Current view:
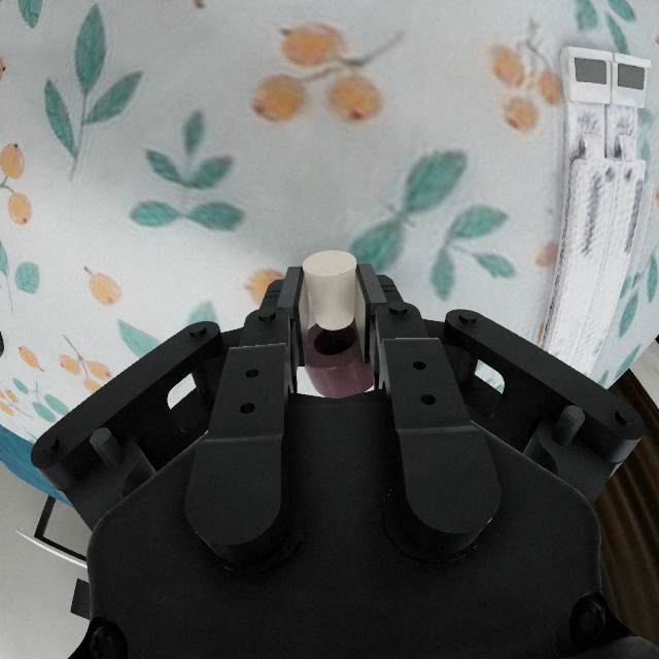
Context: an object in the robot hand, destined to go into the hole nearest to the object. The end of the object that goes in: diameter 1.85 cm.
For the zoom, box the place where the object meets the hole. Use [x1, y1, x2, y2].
[260, 240, 410, 390]
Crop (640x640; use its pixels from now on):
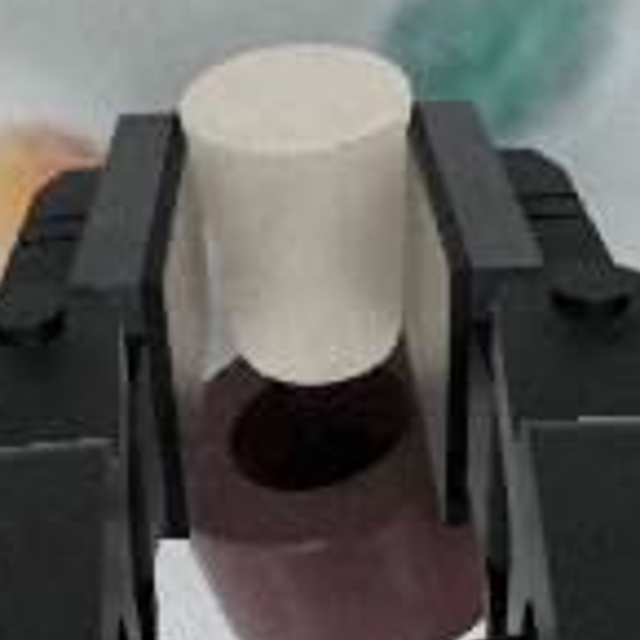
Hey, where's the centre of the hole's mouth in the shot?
[319, 422]
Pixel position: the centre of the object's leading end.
[318, 334]
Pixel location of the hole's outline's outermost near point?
[340, 482]
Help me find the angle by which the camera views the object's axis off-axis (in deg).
52.3°
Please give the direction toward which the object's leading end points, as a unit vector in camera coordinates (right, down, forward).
[0.09, 0.77, 0.64]
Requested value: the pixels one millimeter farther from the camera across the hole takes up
6.1
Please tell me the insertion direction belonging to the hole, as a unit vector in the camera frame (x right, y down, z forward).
[0.28, 0.76, 0.59]
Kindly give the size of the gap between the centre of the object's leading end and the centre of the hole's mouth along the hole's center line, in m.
0.0100 m
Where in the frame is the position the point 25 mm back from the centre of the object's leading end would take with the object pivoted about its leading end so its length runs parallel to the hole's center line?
[241, 115]
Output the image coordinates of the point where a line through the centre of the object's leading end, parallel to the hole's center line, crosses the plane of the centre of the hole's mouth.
[344, 410]
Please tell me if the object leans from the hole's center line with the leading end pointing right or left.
left
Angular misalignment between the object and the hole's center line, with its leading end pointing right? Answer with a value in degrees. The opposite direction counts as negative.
-10.6
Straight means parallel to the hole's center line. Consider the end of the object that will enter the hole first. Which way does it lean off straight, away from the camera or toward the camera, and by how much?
Away from the camera, 3.7°
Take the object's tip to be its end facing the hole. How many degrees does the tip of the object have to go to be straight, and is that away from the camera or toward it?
3.7°, toward the camera
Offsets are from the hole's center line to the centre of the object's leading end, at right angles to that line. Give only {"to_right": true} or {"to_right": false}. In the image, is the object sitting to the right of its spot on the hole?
{"to_right": true}
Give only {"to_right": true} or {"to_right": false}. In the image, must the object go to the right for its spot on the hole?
{"to_right": false}
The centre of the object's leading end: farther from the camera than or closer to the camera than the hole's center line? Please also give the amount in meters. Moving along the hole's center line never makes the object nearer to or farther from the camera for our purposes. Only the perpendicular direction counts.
farther, 0.0006 m
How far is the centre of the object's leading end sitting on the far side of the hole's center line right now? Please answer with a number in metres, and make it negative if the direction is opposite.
+0.0006
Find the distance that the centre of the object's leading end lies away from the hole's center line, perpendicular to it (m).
0.0029 m
